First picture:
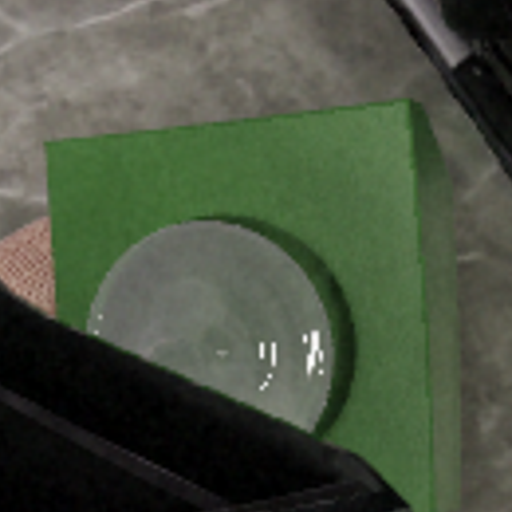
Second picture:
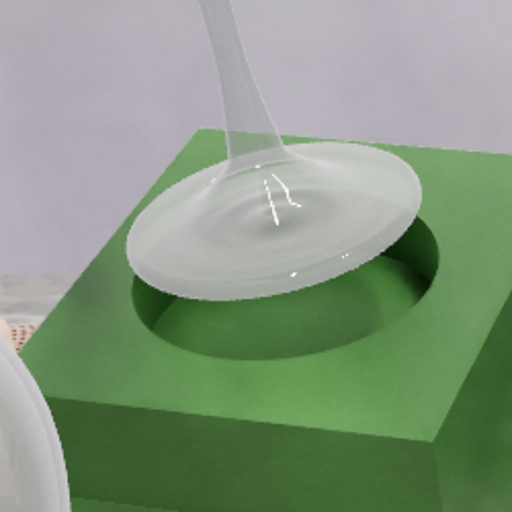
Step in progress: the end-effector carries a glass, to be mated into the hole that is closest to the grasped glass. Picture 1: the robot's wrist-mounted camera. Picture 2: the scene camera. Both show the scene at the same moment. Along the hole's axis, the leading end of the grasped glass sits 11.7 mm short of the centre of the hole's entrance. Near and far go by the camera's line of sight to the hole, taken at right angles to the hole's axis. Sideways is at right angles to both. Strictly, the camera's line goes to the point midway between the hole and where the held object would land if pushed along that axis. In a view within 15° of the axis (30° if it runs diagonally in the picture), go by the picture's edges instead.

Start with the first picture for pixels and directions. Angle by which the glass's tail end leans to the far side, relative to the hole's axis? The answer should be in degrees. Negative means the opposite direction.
5
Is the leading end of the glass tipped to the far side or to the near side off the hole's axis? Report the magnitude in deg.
Near side, 5°
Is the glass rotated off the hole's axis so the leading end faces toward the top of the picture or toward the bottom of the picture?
Down
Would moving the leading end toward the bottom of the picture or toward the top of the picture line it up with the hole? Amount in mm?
Down, 0.6 mm
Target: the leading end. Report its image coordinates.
[206, 354]
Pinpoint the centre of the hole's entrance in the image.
[222, 348]
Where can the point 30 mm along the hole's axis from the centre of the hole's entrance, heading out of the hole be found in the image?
[184, 368]
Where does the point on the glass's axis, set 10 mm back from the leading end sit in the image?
[189, 359]
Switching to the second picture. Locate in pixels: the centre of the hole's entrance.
[286, 269]
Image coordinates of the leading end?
[277, 226]
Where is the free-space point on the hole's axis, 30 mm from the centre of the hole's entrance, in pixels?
[265, 159]
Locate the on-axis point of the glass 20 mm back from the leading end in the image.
[255, 149]
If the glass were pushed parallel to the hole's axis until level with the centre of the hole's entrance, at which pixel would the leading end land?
[285, 268]
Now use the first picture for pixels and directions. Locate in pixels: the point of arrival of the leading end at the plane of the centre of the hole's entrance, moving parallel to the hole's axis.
[221, 347]
